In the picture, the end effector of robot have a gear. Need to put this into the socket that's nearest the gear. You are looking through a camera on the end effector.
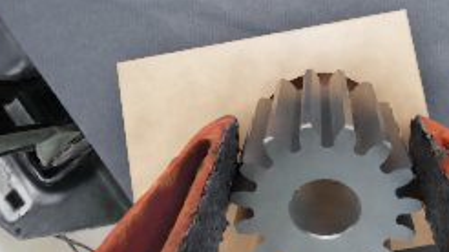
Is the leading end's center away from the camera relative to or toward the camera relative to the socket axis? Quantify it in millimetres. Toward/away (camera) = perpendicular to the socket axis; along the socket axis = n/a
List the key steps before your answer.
Leading end at (322, 134), socket at (322, 142)
Gap along the axis ≈ 10.1 mm
Pushed straight in, it lands at (322, 124)
Its miss has a component of 18.4 px toward the camera
Scale that way ≈ 3.27 px/mm
Offset = 18.4 / 3.27 = 5.6 mm
So: 5.6 mm toward
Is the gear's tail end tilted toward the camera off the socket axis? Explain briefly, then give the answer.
Leading end at (322, 134)
20 mm back along its center line: (324, 190)
If it were straight, that would be at (322, 162)
The difference has a component of 29.9 px away from the camera
At about 4.52 px/mm, that's 29.9 / 4.52 = 6.6 mm
Its tail end leans asin(6.6 / 20) = 19° that way, so its leading end points toward the camera
So: No
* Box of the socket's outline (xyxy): [254, 72, 392, 215]
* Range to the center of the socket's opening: 12.0 cm
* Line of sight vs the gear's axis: 37°
